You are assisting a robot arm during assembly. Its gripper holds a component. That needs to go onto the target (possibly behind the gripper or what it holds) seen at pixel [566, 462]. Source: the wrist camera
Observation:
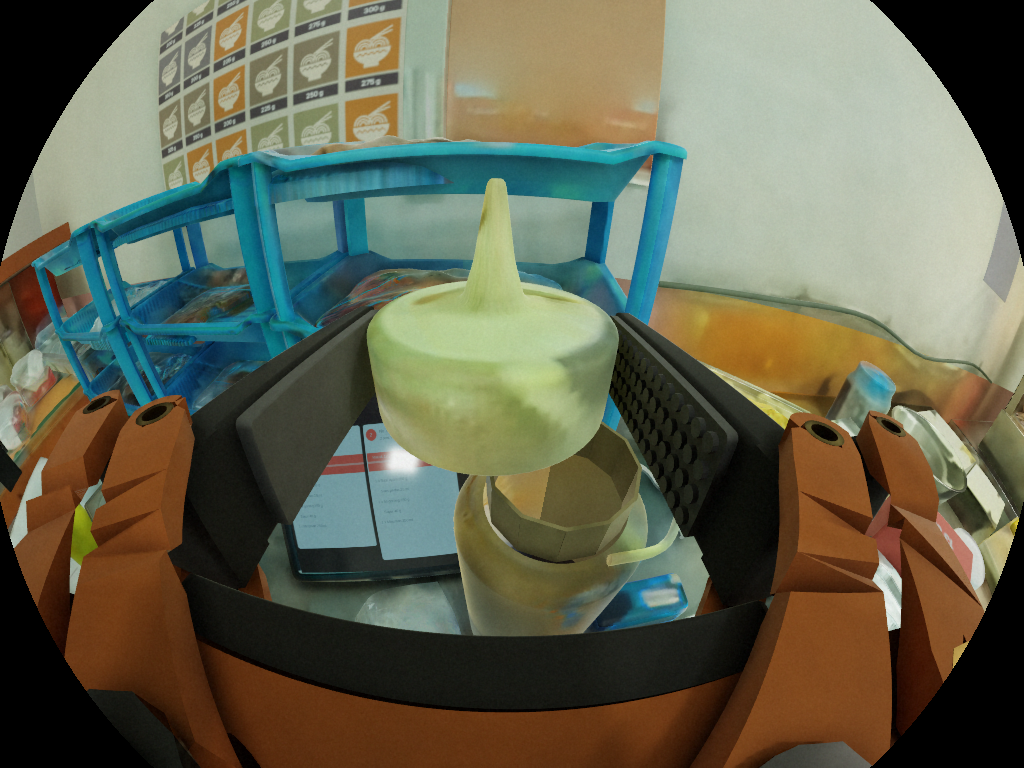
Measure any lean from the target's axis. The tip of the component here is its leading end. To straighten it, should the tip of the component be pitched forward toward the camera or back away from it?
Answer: The tip should be pitched back away from the camera.
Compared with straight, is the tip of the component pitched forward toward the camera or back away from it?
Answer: The tip is pitched forward toward the camera.
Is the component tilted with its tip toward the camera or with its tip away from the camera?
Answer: It's tilted 5° with its tip toward the camera.
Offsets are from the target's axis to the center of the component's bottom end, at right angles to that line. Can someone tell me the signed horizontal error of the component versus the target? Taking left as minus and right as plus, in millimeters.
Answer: -26.4 mm
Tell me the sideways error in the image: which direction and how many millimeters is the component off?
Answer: Left, 26.4 mm
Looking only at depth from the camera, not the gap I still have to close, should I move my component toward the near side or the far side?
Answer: Toward the far side.
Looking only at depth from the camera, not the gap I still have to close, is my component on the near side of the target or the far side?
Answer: It's on the near side.
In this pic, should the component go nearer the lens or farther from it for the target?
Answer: Farther
